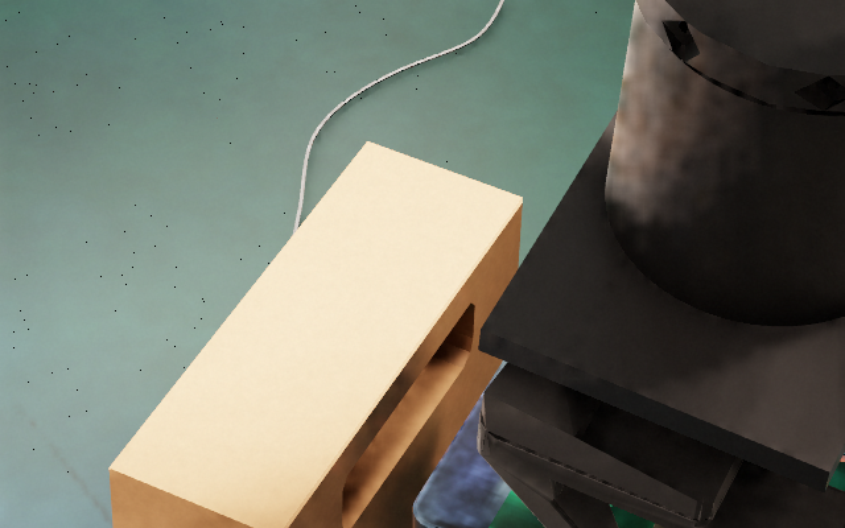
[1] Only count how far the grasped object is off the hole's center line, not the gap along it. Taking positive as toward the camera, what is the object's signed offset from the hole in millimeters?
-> -3.3 mm
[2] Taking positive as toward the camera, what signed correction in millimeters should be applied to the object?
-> +3.3 mm
